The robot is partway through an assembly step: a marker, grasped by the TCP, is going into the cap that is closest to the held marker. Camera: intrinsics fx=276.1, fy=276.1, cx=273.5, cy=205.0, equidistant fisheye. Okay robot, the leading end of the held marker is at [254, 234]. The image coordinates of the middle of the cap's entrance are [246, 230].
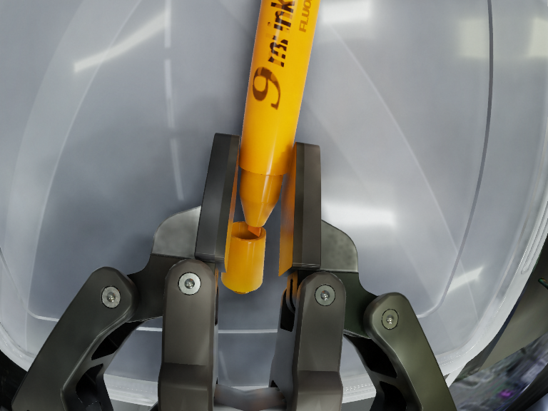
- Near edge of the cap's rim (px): [244, 239]
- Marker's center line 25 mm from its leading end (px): [264, 170]
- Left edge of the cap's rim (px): [228, 228]
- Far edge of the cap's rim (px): [247, 222]
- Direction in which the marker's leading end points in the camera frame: [-0.16, 0.90, 0.40]
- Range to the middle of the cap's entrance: 10.9 cm
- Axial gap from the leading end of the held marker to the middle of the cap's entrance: 2 mm
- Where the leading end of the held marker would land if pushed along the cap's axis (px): [254, 239]
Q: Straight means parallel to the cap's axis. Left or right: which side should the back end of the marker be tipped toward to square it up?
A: Left
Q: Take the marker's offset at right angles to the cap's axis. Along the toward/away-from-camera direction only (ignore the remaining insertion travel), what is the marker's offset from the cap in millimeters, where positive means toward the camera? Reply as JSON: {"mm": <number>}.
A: {"mm": 6}
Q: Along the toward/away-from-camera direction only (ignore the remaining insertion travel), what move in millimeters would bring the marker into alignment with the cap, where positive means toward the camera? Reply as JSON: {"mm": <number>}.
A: {"mm": -6}
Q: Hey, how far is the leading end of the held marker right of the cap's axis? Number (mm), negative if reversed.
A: 3
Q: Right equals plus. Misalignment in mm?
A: 3 mm
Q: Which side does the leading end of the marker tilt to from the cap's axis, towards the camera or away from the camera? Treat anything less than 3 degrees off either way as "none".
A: none
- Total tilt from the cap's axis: 2 degrees
